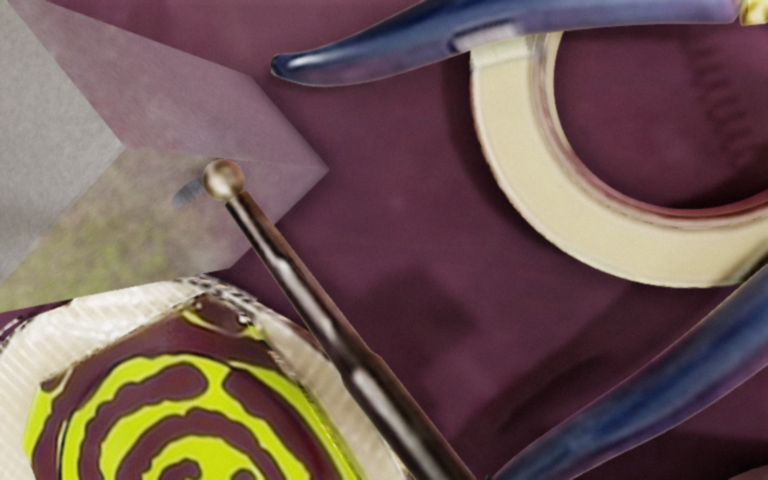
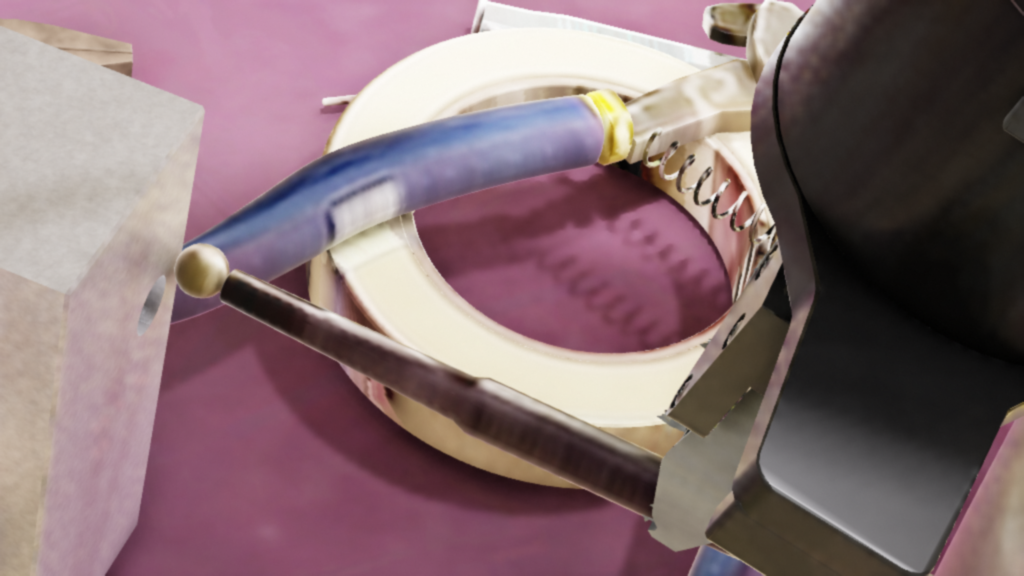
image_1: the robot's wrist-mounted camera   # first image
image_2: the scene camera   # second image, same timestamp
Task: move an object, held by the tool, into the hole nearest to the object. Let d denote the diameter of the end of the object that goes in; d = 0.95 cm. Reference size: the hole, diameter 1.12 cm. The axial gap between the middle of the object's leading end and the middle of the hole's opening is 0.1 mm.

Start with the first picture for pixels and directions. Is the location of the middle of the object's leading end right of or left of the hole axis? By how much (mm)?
8 mm right

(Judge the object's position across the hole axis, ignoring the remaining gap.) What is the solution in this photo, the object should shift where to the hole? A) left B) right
A

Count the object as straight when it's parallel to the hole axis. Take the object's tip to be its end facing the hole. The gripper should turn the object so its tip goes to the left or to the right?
So the tip goes to the left.

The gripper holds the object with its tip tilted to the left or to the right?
The tip is tilted to the right.

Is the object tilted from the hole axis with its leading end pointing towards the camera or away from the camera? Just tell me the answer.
Towards

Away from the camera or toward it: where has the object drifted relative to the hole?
Toward it

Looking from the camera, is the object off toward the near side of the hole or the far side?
Near side

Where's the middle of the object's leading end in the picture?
(211, 163)

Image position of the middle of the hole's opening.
(191, 192)

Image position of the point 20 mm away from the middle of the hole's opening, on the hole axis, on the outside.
(242, 255)

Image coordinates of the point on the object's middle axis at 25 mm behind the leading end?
(275, 249)

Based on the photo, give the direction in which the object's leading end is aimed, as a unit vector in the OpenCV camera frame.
[-0.61, -0.79, 0.10]

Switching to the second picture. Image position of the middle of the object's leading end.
(177, 259)

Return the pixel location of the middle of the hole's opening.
(151, 305)

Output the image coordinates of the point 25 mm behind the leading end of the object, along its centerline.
(305, 320)

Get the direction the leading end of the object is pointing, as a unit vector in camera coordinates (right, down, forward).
[-0.90, -0.42, 0.13]

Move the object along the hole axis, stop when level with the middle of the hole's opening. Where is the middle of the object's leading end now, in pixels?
(177, 259)

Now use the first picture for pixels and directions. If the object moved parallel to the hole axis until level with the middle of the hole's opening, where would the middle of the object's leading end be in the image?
(210, 163)

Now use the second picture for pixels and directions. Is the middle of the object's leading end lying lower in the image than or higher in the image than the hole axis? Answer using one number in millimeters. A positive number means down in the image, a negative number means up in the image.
-9

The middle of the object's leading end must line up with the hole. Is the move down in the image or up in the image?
Down
